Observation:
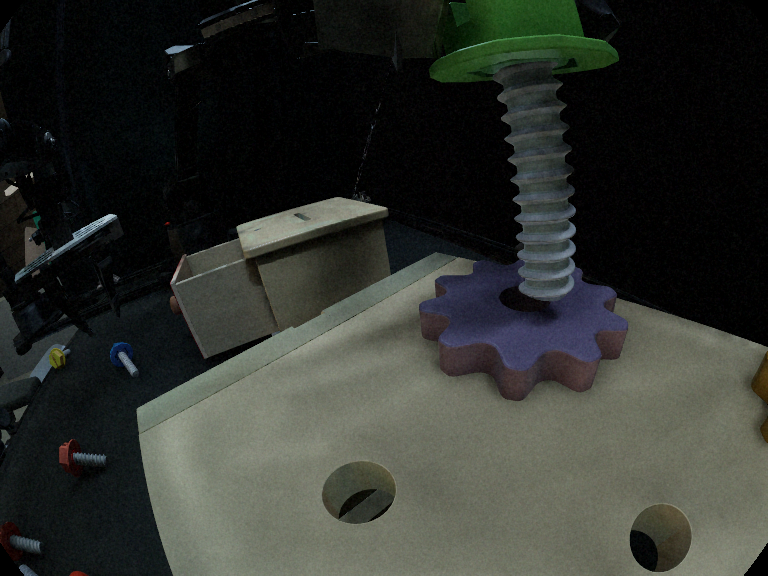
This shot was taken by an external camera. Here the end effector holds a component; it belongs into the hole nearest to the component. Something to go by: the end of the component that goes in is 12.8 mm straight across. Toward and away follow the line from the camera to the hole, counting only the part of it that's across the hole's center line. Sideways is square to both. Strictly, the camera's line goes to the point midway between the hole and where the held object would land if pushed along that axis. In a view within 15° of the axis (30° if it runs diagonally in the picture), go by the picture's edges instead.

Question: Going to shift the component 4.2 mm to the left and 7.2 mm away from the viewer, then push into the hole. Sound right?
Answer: No. Swing the component's upper end 4° to the right and 3° away from the viewer, pivoting on its leading end. Then make that move, and slide it straight in.
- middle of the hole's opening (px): (525, 297)
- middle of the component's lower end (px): (542, 292)
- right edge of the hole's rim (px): (551, 299)
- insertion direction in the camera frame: [0.14, 0.89, 0.44]
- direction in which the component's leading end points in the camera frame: [0.23, 0.86, 0.45]
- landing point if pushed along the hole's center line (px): (540, 314)
